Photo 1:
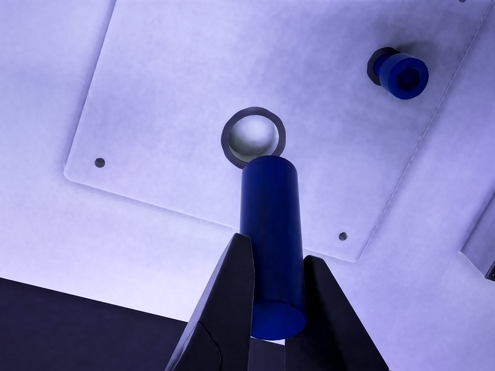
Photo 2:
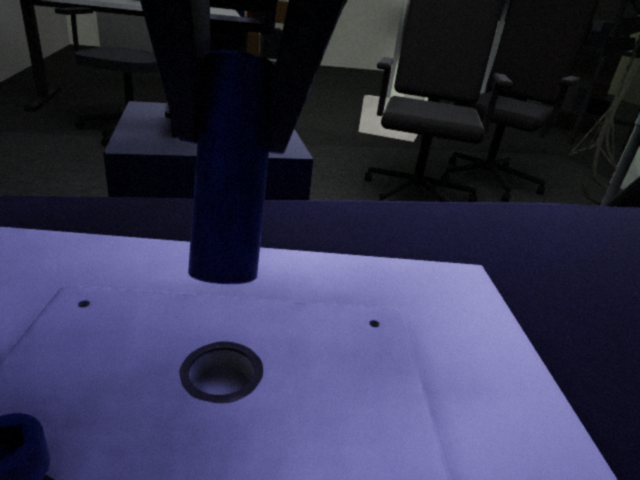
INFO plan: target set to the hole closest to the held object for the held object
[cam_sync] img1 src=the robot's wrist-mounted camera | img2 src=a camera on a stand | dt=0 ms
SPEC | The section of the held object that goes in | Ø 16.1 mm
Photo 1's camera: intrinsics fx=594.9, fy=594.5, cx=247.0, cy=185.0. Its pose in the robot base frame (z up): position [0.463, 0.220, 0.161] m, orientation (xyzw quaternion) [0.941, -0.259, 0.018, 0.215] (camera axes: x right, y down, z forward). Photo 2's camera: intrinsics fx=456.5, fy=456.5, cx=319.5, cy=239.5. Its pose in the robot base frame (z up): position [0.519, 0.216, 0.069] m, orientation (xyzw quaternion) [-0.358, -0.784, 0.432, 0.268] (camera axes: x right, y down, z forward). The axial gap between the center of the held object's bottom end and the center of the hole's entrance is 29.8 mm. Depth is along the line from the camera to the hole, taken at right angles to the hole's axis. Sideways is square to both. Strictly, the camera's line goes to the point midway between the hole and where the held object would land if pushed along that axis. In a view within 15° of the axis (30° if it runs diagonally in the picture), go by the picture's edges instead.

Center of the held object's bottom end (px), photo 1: [269, 175]
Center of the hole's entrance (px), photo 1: [253, 139]
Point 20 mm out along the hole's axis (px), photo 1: [264, 161]
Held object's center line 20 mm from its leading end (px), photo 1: [270, 226]
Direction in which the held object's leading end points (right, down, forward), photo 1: [0.01, -0.69, 0.73]
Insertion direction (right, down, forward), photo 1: [-0.15, -0.40, 0.91]
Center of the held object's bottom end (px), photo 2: [223, 276]
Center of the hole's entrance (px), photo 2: [221, 369]
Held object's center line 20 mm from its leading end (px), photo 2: [229, 192]
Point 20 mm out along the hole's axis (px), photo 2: [222, 310]
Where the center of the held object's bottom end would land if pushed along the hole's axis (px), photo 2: [222, 368]
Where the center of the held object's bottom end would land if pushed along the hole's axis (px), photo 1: [253, 141]

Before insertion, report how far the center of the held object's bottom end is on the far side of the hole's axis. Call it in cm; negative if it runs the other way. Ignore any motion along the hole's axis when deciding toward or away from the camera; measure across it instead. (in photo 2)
+0.05

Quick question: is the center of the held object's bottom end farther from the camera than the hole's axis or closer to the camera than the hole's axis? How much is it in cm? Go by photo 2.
0.05 cm farther

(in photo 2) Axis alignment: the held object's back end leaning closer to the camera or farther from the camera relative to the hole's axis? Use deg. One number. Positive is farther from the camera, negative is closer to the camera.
+21

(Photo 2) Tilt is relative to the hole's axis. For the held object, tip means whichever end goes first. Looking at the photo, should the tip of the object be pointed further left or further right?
It should be pointed further right.

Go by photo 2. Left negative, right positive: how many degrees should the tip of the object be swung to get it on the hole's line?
4°

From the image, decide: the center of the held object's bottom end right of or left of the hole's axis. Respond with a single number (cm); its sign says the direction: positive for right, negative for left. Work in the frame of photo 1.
-0.04
